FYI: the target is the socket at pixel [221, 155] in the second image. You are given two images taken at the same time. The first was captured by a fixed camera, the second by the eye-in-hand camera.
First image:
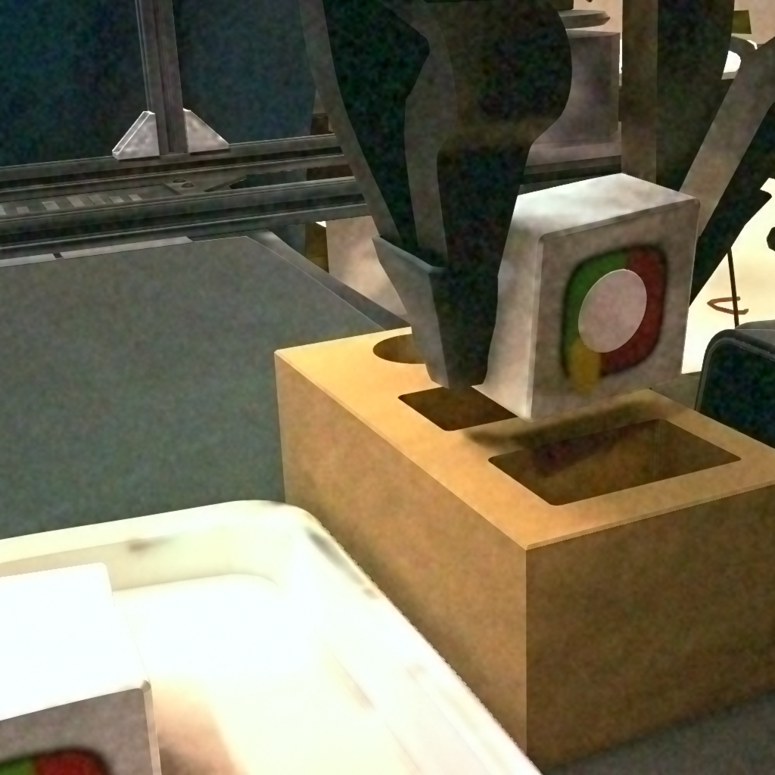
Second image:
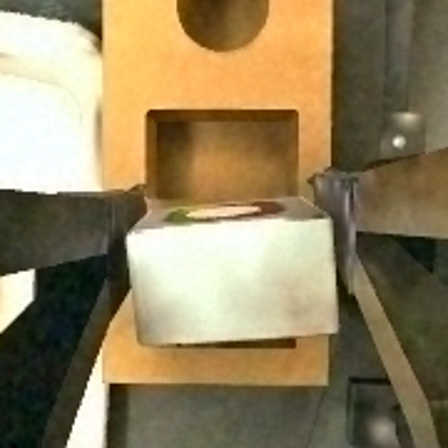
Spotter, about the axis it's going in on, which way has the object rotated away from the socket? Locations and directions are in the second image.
Counterclockwise
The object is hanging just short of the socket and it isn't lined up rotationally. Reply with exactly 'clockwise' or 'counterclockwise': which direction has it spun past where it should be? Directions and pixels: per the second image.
counterclockwise
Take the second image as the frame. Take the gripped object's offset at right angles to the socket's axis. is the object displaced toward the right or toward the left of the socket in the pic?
toward the right
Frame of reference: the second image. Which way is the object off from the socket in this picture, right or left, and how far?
Right, 1.8 mm
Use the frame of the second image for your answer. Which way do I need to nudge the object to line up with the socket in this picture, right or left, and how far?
Left, 1.8 mm
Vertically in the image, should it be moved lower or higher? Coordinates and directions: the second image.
Higher
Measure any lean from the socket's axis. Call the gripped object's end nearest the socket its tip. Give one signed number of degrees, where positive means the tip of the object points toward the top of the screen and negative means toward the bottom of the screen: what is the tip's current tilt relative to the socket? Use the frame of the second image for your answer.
6
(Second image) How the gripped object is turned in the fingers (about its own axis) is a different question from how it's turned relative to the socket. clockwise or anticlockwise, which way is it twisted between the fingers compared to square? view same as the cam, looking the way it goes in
anticlockwise
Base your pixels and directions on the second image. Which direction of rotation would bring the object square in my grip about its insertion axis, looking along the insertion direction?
Clockwise
